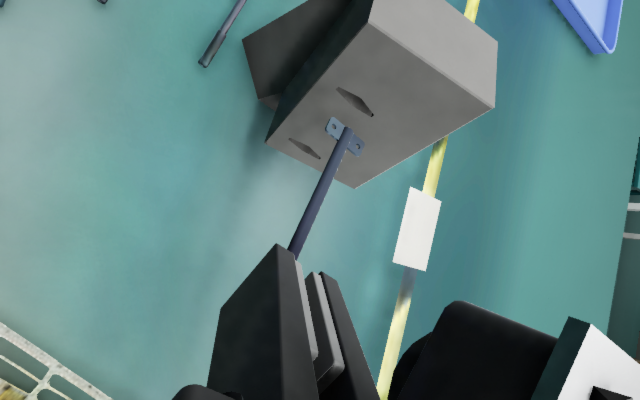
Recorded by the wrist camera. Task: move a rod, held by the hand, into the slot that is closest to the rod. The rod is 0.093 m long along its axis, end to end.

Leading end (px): (348, 129)
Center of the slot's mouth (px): (356, 101)
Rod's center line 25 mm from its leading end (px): (326, 179)
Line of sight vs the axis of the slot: 49°
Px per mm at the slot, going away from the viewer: 1.6
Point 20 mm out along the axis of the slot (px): (346, 139)
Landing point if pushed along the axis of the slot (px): (357, 95)
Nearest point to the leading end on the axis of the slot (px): (347, 135)
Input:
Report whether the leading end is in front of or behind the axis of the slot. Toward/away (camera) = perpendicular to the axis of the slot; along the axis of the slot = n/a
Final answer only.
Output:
In front
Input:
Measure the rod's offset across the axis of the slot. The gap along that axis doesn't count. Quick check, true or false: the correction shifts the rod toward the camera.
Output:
False
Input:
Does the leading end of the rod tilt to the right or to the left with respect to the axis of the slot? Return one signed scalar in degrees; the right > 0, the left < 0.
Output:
8
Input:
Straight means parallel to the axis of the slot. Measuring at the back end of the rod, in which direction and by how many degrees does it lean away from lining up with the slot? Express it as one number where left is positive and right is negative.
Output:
+8°
